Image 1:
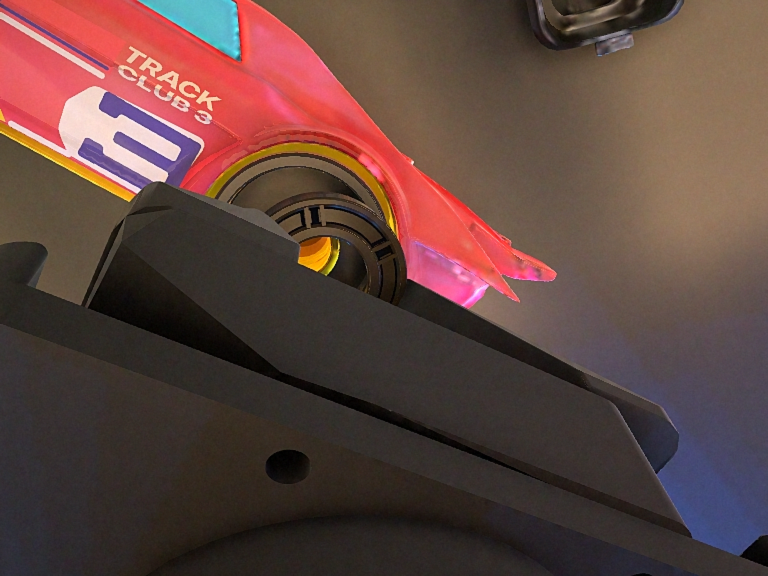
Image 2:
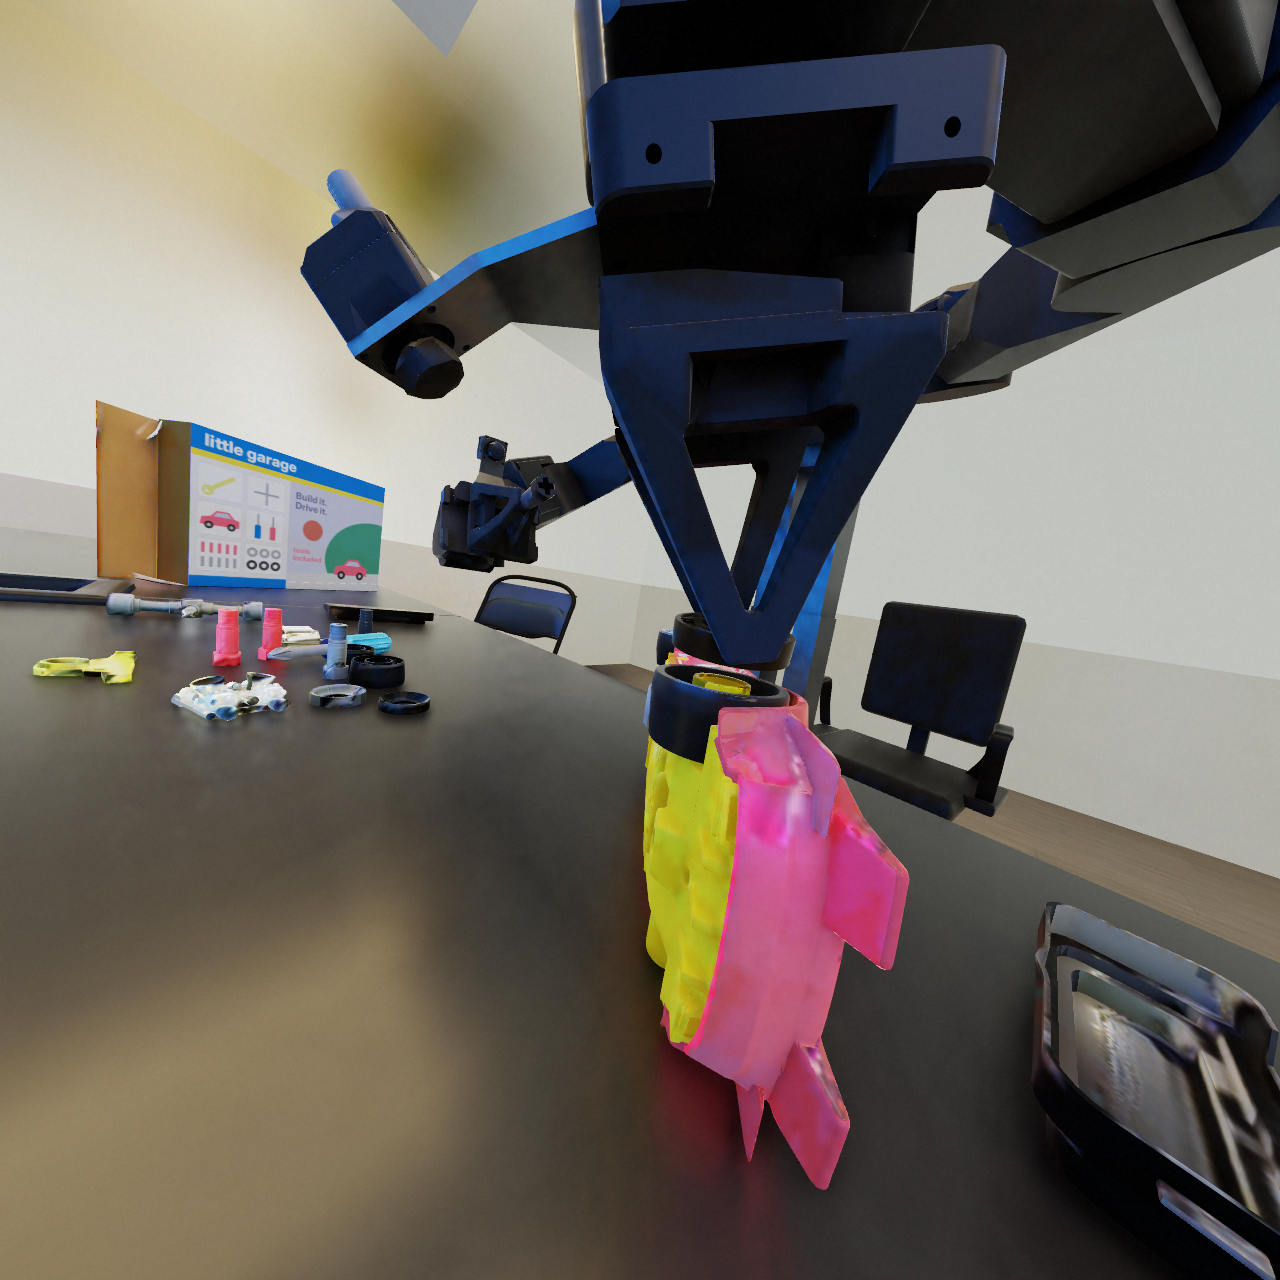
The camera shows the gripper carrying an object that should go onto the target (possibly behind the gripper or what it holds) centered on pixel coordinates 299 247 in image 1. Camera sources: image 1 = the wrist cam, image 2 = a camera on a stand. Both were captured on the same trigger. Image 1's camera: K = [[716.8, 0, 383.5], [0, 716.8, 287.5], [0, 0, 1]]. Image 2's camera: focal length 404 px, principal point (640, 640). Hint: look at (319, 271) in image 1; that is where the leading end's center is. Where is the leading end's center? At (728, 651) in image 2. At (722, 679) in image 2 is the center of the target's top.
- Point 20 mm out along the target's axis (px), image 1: (297, 263)
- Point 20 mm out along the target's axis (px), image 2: (732, 623)
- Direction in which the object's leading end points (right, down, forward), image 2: [-0.14, 0.96, 0.25]
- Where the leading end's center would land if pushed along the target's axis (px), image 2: (722, 683)
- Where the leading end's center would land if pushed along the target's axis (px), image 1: (319, 261)
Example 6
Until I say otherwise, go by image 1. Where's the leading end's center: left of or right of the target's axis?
Right
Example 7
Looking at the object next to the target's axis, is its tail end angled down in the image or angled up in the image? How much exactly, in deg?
4° down
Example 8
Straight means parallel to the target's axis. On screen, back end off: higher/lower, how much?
Lower, 4°
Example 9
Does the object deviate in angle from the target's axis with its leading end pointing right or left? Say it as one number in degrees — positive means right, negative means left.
-6
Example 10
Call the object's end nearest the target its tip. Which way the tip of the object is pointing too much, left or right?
It points too much to the left.
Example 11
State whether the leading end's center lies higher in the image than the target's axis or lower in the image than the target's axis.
Lower
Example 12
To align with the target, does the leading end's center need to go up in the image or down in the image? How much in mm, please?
3.8 mm up
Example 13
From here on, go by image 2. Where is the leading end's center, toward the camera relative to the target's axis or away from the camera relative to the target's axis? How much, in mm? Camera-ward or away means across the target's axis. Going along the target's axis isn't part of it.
6.1 mm toward
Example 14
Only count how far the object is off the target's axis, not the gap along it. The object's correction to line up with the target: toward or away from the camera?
Away
